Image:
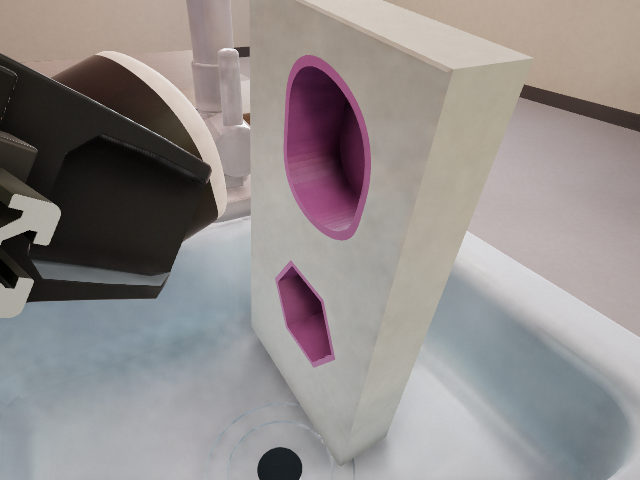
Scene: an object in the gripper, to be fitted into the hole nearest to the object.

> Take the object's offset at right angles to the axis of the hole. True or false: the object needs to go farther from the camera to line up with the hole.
True
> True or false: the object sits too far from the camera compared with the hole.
False
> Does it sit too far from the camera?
No.
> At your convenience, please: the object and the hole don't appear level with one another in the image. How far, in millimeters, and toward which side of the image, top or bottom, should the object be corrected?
Toward the bottom, 11 mm
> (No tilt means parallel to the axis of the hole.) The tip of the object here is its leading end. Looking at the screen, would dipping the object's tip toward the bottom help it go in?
Yes
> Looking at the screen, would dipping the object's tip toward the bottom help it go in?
Yes
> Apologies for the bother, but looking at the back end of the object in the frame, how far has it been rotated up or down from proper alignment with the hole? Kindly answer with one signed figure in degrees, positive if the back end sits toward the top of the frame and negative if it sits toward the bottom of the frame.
-22°
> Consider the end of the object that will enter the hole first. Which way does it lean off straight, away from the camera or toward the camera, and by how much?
Away from the camera, 11°
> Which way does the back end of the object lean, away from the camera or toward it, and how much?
Toward the camera, 11 degrees.
